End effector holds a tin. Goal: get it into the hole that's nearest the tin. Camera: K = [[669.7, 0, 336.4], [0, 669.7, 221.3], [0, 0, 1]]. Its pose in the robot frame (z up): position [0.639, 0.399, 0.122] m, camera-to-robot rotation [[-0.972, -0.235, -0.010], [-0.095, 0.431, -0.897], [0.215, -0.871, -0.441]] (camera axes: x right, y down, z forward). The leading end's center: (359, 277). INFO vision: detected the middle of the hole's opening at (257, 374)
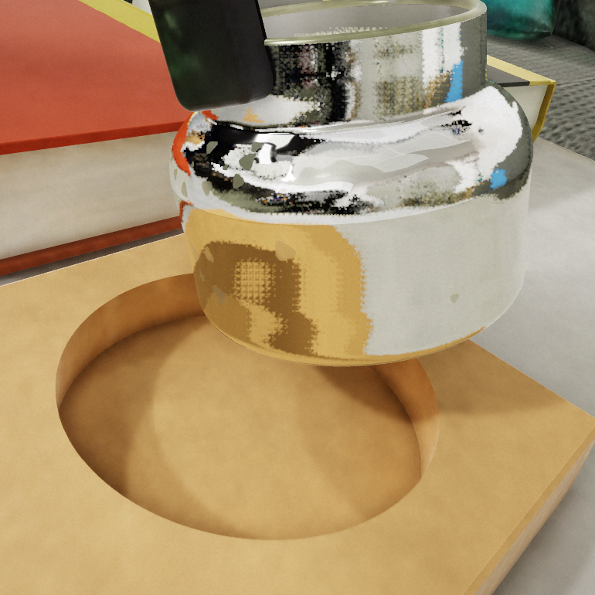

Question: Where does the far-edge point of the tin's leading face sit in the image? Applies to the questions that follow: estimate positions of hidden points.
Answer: (369, 215)
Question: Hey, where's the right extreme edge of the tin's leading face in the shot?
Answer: (518, 272)
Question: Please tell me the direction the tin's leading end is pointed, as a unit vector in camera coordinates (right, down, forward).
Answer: [0.09, 0.91, 0.40]
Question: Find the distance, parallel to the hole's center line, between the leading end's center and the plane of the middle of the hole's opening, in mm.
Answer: 16.8 mm
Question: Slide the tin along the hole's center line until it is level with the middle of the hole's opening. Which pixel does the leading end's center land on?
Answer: (344, 331)
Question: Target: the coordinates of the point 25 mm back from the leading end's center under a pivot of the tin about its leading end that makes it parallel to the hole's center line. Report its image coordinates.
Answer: (384, 186)
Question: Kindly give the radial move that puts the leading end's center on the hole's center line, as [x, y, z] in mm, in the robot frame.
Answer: [18.1, 23.8, 0.0]
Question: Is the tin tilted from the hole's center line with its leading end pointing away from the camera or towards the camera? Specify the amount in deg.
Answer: 1.2° towards
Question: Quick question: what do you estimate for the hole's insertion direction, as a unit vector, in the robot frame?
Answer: [0.00, 0.00, -1.00]
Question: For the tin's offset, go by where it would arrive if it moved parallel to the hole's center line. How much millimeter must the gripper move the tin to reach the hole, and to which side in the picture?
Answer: 17.9 mm to the left
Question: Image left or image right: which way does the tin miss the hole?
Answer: Image right
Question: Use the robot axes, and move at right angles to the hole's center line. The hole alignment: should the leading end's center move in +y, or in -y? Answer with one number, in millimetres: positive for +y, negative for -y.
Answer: +23.8
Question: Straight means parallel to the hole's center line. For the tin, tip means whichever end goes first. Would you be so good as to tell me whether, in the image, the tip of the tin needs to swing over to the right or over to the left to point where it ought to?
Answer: It needs to swing 17.6° over to the left.
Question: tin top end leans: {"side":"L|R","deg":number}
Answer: {"side":"L","deg":17.6}
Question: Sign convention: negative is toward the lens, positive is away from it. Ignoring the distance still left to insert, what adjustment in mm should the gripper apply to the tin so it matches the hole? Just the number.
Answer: -24.0
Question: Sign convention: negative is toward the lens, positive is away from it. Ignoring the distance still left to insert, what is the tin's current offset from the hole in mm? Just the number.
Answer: 24.0
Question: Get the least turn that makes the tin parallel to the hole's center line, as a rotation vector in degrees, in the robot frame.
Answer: [-1, -18, 0]
